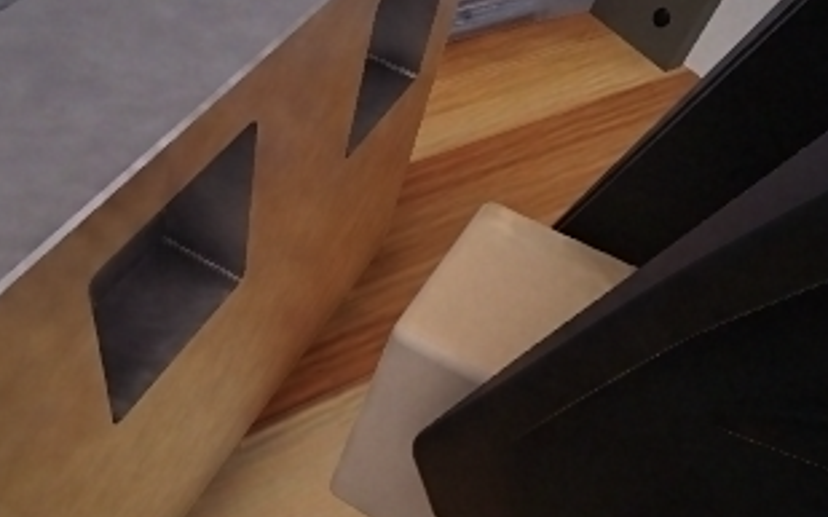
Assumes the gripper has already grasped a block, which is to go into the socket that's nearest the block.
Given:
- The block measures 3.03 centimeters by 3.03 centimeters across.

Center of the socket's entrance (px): (183, 278)
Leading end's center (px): (405, 343)
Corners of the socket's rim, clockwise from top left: (86, 280), (258, 114), (244, 277), (114, 429)
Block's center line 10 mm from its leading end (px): (479, 383)
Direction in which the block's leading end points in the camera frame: [-0.85, -0.46, 0.26]
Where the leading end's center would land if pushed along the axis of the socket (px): (218, 243)
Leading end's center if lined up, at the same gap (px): (377, 387)
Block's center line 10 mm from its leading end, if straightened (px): (479, 383)
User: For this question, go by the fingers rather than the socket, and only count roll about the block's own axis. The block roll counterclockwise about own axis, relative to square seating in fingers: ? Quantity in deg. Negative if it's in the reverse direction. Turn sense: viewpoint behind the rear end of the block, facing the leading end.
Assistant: -6
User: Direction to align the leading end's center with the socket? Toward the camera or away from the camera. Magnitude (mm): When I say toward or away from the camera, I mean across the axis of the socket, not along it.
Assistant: Toward, 5.1 mm
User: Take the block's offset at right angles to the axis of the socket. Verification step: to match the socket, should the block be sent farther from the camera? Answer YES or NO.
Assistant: NO
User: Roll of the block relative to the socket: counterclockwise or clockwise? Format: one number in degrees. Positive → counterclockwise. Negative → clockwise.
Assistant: -12
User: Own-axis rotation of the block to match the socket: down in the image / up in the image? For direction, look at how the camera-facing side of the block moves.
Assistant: Down
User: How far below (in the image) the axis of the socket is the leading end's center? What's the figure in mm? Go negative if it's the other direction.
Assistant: -6.2
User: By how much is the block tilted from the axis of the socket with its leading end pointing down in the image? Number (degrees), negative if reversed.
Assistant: 0
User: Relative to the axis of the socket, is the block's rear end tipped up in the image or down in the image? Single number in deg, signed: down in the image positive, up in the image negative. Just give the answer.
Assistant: 0
